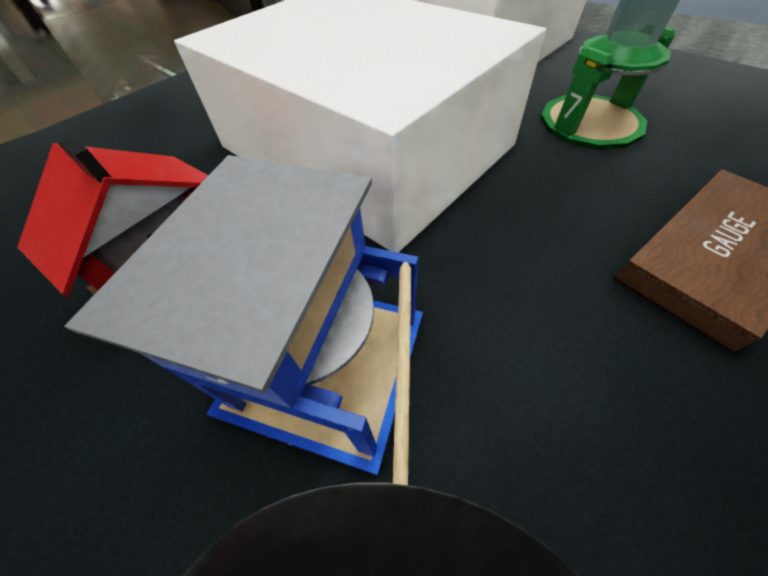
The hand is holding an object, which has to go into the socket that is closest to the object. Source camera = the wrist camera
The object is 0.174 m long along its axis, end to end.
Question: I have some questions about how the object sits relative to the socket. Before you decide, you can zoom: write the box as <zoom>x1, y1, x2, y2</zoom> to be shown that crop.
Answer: <zoom>360, 210, 460, 310</zoom>
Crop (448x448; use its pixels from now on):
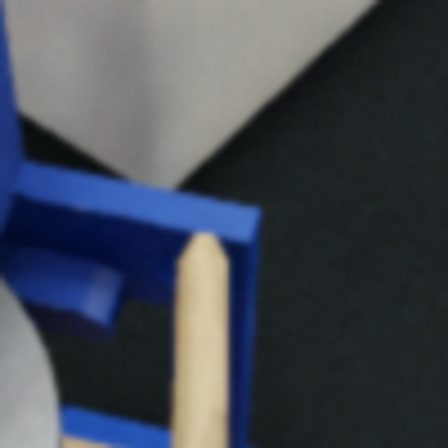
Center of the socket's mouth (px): (187, 271)
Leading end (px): (204, 236)
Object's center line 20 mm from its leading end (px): (201, 347)
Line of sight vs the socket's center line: 54°
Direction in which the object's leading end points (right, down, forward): [0.05, -0.89, 0.45]
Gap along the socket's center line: 5 mm
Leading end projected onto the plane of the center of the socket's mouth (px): (212, 212)
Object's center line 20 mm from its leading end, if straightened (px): (170, 335)
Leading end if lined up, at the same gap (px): (179, 295)
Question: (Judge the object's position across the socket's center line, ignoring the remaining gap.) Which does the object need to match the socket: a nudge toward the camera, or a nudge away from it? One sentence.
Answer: It needs a nudge away from the camera.
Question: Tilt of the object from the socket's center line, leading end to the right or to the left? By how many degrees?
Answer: 15° left
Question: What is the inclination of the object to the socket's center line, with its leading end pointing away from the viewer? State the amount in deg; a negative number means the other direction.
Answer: -4
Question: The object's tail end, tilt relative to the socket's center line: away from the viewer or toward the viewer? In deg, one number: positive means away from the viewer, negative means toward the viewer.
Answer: 4
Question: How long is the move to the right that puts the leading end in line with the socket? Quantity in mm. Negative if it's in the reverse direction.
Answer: -1
